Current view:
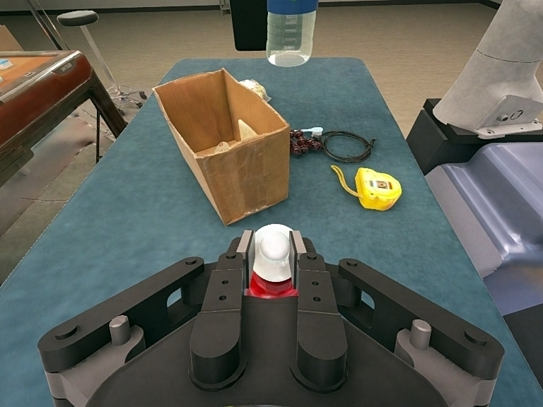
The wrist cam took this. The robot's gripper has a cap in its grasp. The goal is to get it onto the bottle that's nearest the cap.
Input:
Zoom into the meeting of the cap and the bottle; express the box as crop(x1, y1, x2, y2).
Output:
crop(230, 190, 340, 300)
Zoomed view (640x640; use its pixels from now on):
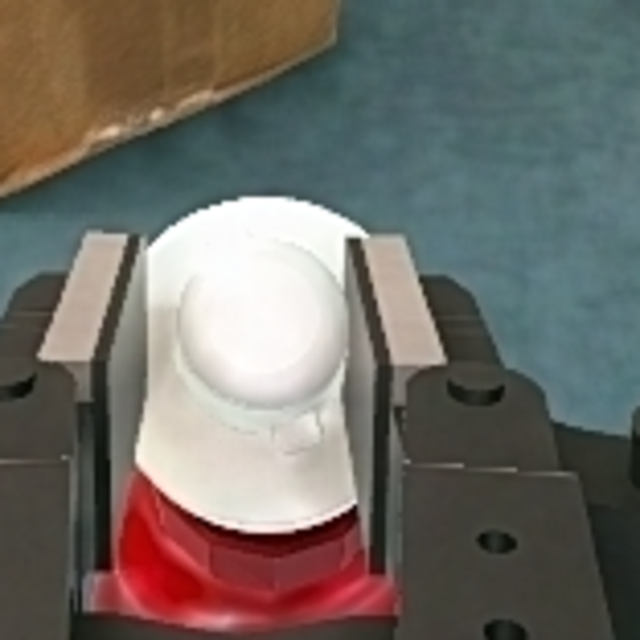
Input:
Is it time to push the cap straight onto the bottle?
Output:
Not yet. Swing the cap's top 16° away from the camera, pivoting on its lower end. Move the cap 0.0040 m towards the camera. Then guide it straight on.
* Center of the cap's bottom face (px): [266, 372]
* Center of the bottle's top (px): [269, 430]
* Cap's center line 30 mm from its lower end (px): [263, 327]
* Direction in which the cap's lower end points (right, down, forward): [0.03, 0.39, 0.92]
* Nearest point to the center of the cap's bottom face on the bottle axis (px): [268, 399]
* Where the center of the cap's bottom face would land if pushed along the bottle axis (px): [267, 404]
